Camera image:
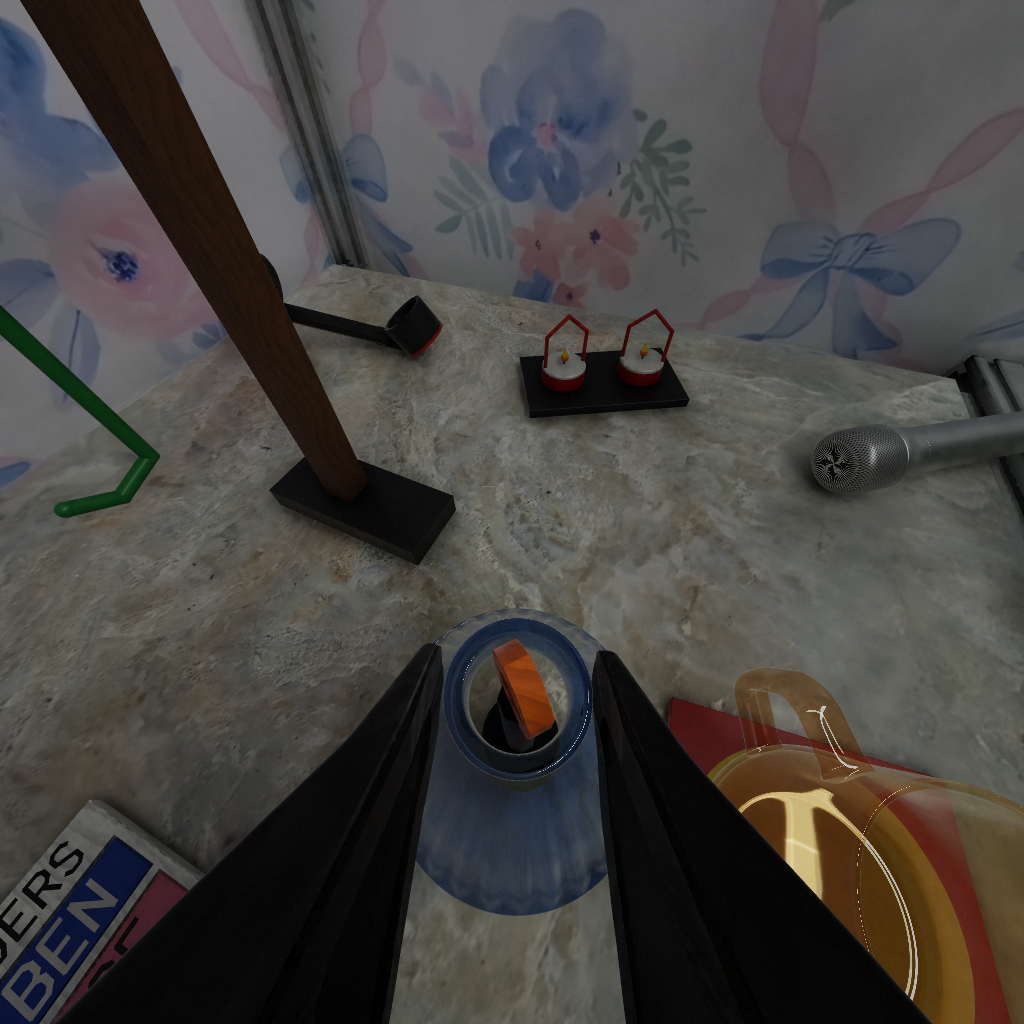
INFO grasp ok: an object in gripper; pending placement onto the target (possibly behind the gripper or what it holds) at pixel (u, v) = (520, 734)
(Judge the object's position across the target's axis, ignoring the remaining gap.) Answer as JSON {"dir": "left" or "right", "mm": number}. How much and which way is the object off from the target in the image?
{"dir": "left", "mm": 1.6}
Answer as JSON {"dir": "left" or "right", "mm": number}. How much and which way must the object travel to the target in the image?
{"dir": "right", "mm": 1.6}
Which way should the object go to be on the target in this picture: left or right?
right
